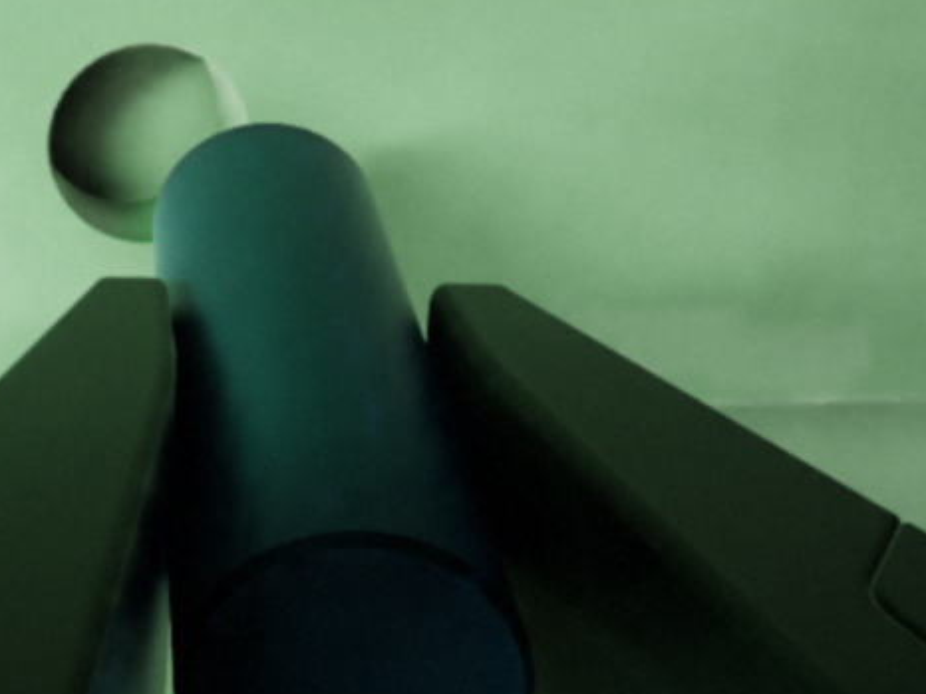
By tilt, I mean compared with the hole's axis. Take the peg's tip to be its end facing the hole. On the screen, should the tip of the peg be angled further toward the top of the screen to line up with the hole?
No
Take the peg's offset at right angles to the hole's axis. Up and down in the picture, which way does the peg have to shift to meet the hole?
Up
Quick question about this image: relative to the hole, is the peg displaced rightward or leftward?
It's displaced rightward.
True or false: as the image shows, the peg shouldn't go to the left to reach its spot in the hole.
False
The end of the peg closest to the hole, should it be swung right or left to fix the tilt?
It should be swung left.
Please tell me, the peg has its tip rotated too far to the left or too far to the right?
Too far to the right.
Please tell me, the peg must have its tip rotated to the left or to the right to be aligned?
To the left.
